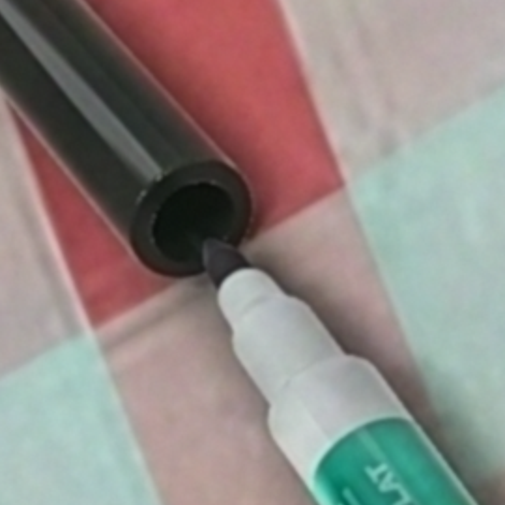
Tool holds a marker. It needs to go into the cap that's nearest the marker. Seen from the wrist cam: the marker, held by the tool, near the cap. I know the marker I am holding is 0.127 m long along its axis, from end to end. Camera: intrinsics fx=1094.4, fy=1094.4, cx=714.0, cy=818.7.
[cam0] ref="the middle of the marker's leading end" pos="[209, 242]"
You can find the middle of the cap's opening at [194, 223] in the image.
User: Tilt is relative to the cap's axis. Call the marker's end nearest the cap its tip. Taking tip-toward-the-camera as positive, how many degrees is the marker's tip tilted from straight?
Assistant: -4 degrees
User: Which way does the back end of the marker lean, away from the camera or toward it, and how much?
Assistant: Toward the camera, 4 degrees.
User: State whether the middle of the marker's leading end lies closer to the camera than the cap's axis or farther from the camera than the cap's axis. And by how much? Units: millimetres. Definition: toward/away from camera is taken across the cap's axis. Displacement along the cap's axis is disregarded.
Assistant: 1.7 mm farther
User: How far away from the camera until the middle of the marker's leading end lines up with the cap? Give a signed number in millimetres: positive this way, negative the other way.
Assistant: -1.7
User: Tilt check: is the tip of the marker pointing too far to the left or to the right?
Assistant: right
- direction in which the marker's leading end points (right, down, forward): [-0.59, -0.80, 0.14]
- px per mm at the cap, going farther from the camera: 6.5
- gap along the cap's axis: 1.7 mm
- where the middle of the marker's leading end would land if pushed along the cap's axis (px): [200, 233]
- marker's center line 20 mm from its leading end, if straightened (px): [310, 361]
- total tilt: 6°
